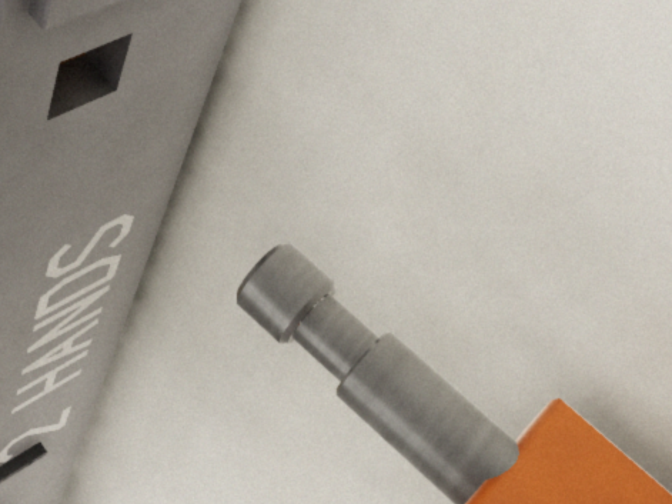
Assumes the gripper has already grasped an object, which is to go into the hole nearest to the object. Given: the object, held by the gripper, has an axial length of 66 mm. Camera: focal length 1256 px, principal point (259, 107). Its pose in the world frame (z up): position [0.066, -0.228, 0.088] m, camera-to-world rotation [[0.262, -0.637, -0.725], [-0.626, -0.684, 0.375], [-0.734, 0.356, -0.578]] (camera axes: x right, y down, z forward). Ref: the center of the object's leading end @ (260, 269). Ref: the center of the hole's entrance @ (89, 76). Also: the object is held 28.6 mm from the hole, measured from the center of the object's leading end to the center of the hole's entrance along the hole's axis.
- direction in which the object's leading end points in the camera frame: [-0.73, -0.62, 0.29]
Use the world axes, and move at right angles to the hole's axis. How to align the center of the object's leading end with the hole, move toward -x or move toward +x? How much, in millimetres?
0 mm
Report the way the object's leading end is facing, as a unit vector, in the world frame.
[0.00, 0.99, 0.15]
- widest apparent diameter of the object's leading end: 82 px
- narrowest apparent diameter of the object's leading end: 17 px
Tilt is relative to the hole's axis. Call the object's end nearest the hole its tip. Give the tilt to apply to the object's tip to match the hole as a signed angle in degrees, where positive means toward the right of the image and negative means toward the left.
+7°
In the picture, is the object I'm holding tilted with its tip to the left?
Yes
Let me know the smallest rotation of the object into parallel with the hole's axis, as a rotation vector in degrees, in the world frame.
[-8, 0, 0]
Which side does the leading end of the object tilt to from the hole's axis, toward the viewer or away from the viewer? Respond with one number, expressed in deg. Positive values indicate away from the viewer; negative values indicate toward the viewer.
-4
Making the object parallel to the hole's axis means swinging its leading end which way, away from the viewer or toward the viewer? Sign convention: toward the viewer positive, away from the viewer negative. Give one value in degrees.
-4
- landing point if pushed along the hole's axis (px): (89, 74)
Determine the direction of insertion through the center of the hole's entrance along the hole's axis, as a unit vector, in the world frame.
[0.00, 1.00, 0.01]
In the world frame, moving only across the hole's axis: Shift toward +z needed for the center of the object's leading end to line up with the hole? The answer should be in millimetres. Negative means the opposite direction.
0
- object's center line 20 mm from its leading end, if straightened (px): (398, 427)
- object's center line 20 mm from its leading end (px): (416, 411)
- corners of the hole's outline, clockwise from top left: (59, 62), (132, 32), (116, 89), (46, 121)
